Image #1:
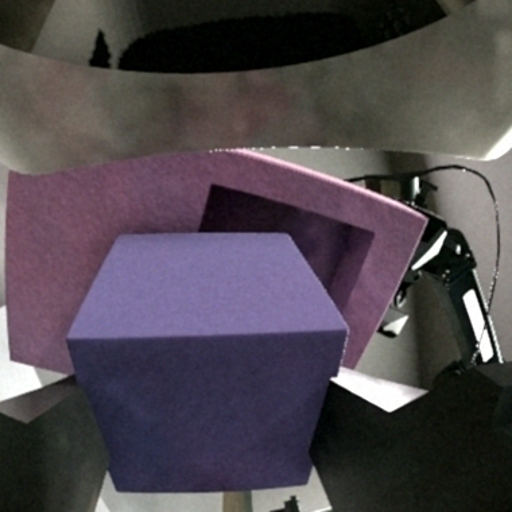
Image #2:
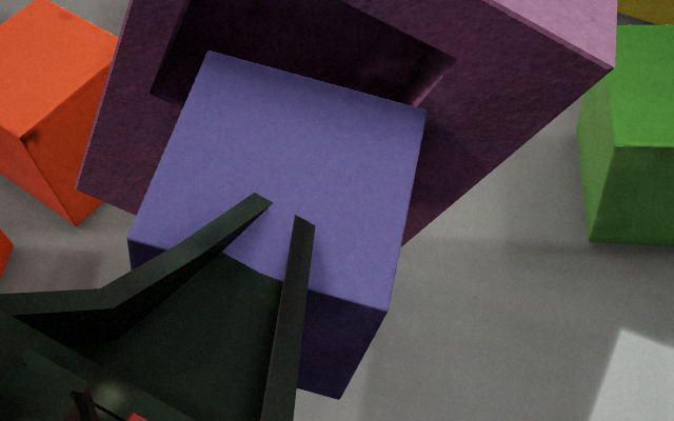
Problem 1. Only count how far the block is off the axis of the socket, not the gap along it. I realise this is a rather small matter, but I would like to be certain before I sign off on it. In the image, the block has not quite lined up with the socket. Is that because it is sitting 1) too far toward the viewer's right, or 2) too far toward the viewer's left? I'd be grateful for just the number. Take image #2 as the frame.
1
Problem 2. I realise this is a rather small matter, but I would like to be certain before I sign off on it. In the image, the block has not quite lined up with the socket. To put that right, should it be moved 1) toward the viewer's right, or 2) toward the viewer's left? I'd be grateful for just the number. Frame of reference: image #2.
2
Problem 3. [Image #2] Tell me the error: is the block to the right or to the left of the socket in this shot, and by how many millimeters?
To the right, 9.4 millimeters
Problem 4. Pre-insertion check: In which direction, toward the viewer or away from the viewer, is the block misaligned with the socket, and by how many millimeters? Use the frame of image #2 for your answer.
Away from the viewer, 24.6 mm
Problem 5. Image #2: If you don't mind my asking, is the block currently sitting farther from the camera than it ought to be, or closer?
farther
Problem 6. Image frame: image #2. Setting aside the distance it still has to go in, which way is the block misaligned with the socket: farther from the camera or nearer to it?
Farther
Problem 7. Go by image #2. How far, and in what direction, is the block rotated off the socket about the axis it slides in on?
14 degrees counterclockwise
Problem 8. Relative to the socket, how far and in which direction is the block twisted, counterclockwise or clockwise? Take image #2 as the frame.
It's twisted 14° counterclockwise.
